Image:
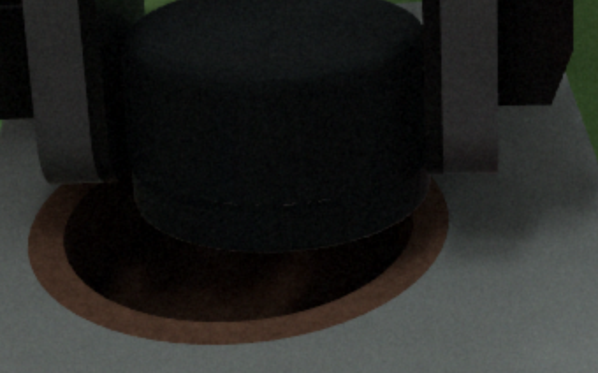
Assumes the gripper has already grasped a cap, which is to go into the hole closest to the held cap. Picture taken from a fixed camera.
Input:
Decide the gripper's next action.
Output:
Tilt the cap's tail end 6.7° towards the camera, pivoting on its lower end. Shift the cap 4.6 mm left. Then push it straight in.
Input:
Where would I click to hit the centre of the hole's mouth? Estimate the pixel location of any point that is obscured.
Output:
[239, 220]
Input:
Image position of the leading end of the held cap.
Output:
[283, 193]
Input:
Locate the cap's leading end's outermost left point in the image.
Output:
[135, 202]
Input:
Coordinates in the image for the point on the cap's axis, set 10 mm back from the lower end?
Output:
[278, 99]
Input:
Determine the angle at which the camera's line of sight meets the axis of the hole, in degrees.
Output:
58.4
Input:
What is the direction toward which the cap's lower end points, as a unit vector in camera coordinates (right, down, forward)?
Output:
[0.02, 0.93, 0.38]
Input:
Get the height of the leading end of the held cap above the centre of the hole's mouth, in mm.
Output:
3.5
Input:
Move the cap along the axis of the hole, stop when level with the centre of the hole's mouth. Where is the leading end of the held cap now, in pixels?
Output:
[285, 223]
